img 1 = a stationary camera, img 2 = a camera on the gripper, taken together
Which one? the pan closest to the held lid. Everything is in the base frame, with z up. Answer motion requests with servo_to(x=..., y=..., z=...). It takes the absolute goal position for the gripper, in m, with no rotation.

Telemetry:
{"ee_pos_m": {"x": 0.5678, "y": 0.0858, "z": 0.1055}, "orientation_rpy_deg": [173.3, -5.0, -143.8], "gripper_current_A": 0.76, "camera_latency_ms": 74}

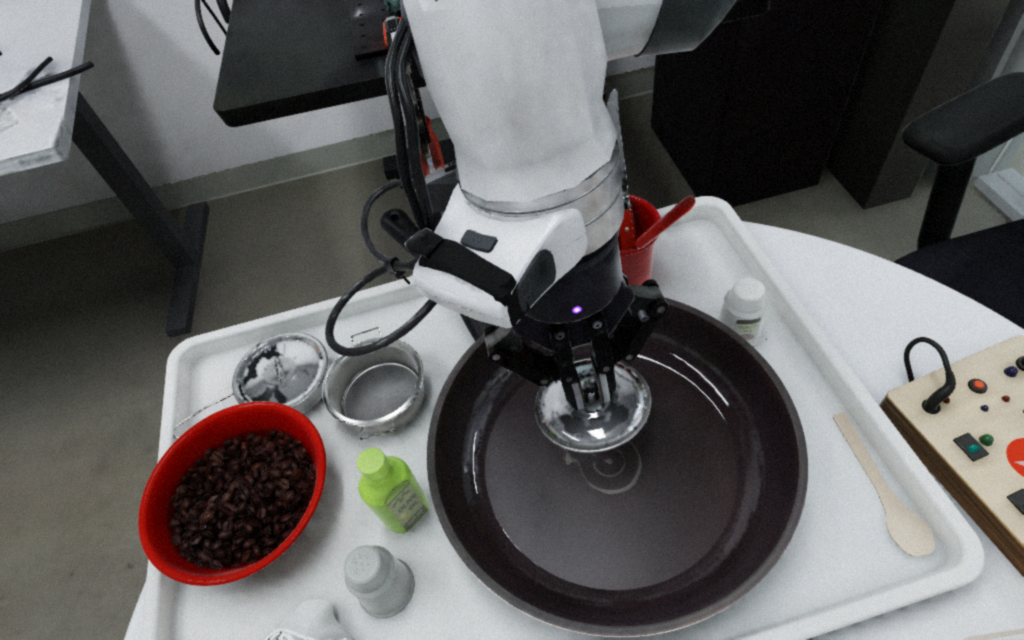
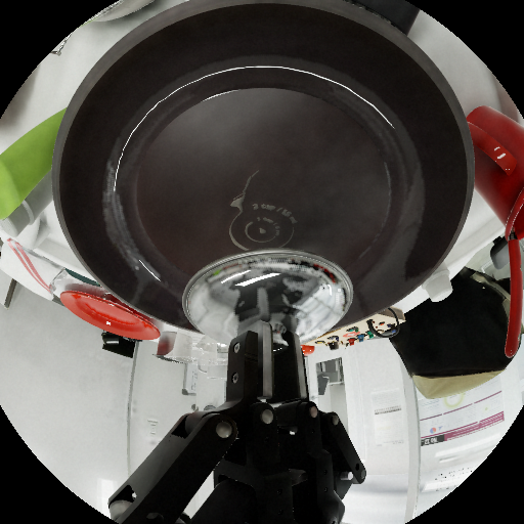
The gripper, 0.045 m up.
servo_to(x=0.5678, y=0.0858, z=0.1505)
